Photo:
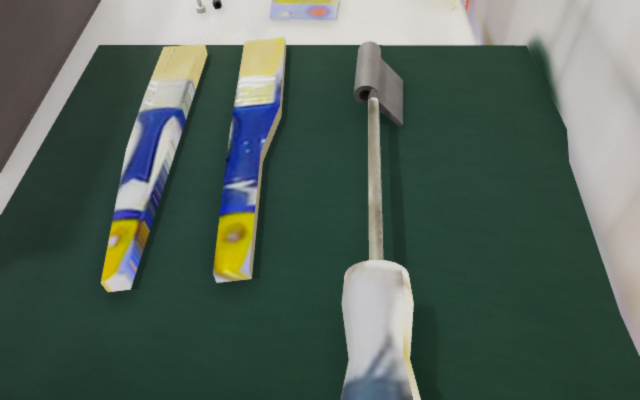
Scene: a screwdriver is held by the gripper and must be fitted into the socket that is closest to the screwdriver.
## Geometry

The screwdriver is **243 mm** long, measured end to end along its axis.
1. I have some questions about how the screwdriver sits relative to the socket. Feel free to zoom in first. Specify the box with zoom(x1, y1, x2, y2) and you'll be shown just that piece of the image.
zoom(320, 50, 420, 150)
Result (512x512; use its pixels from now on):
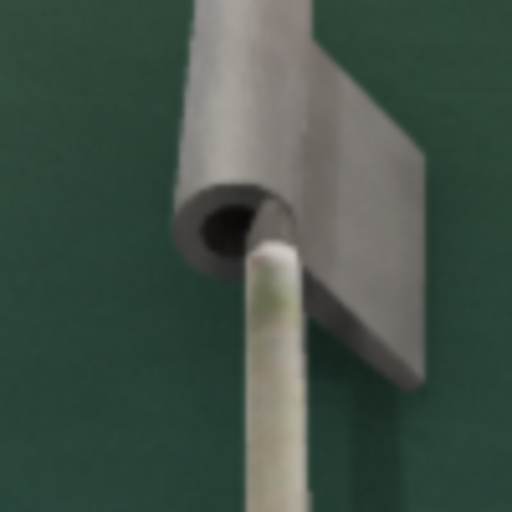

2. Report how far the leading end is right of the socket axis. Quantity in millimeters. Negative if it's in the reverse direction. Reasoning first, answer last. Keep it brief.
Leading end at (271, 205), socket at (235, 232)
Gap along the axis ≈ 2.6 mm
Pushed straight in, it lands at (272, 190)
Its miss has a component of 34.2 px right
Scale that way ≈ 9.0 px/mm
Offset = 34.2 / 9.0 = 3.8 mm
So: 3.8

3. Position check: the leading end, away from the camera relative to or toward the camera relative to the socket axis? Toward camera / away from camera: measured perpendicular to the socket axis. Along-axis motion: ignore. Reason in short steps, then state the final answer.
Leading end at (271, 205), socket at (235, 232)
Gap along the axis ≈ 2.6 mm
Pushed straight in, it lands at (272, 190)
Its miss has a component of 44.3 px toward the camera
Scale that way ≈ 7.21 px/mm
Offset = 44.3 / 7.21 = 6.1 mm
So: toward

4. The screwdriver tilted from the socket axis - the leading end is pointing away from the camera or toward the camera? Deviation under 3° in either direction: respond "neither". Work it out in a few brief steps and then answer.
If it were straight, the screwdriver would be seen about 38° from end-on
It's seen about 38° from end-on
Its back end leans 38 - 38 = 0°
So: neither

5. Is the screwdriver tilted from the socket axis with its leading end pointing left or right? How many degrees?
left, 4°

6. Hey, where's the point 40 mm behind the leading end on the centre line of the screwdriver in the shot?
(281, 459)

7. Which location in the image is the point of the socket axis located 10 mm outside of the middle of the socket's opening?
(230, 290)

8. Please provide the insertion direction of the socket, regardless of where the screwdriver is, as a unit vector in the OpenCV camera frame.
[0.11, -0.78, 0.62]

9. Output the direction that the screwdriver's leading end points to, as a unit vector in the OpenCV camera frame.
[0.05, -0.78, 0.63]

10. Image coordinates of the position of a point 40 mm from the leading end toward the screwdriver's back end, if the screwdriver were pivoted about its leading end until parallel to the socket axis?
(255, 459)
